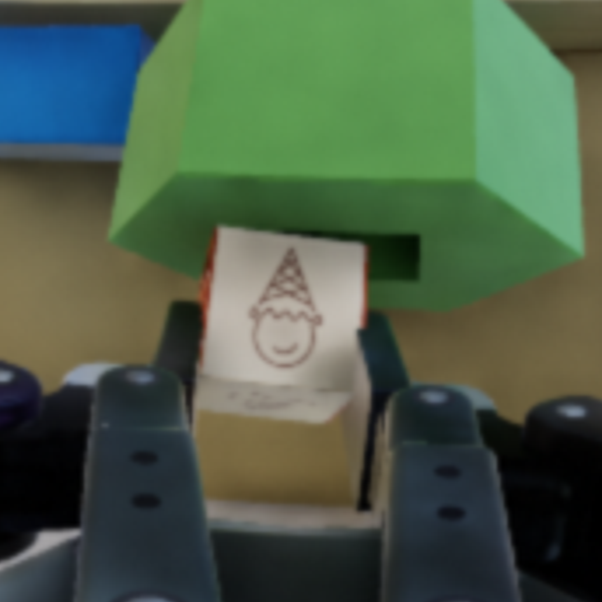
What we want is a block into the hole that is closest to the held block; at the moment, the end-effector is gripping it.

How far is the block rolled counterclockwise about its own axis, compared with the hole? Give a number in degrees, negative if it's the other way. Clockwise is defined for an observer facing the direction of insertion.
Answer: -15
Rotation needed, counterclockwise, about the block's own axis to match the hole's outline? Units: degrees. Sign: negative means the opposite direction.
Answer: +15
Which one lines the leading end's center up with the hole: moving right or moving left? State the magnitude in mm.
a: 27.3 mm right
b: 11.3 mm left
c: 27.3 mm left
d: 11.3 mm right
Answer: d
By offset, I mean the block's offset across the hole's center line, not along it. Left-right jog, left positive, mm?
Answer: -11.3 mm
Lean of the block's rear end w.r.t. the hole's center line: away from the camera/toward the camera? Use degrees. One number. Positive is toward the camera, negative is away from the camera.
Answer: +4
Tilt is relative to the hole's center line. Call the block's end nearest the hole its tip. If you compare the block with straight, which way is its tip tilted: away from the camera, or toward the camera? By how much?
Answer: Away from the camera, 4 degrees
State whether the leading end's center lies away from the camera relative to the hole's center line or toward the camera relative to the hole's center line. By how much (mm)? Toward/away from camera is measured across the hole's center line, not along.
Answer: Unclear from this view: somewhere between 4.0 mm toward and 6.0 mm away. A closer look or another angle would help.
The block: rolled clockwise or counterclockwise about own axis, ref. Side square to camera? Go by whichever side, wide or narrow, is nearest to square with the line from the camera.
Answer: Clockwise
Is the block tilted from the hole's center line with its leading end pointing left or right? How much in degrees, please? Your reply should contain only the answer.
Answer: 1 degree left
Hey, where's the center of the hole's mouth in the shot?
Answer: [340, 257]
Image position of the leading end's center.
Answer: [280, 261]
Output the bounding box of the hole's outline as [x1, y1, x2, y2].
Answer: [250, 228, 420, 281]
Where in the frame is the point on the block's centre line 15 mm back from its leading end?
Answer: [273, 336]
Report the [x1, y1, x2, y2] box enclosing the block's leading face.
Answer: [201, 224, 369, 292]
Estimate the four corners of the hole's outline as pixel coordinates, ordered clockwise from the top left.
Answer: [250, 228], [420, 233], [418, 281], [272, 276]
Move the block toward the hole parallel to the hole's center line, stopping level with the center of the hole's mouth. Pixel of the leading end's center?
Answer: [281, 249]
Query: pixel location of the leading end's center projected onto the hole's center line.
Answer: [339, 269]
